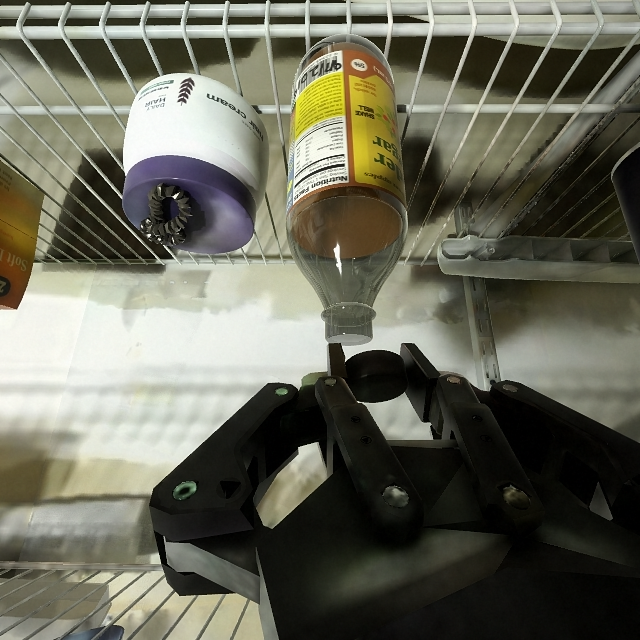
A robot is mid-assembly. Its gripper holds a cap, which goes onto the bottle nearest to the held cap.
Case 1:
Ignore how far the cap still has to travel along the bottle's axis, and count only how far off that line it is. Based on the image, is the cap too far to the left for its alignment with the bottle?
No
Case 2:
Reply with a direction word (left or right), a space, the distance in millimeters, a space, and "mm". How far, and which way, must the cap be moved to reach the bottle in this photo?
left 12.0 mm
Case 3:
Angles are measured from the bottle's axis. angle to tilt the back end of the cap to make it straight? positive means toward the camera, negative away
-20.1°
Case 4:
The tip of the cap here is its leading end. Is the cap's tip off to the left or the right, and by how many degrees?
The left, 4.8°
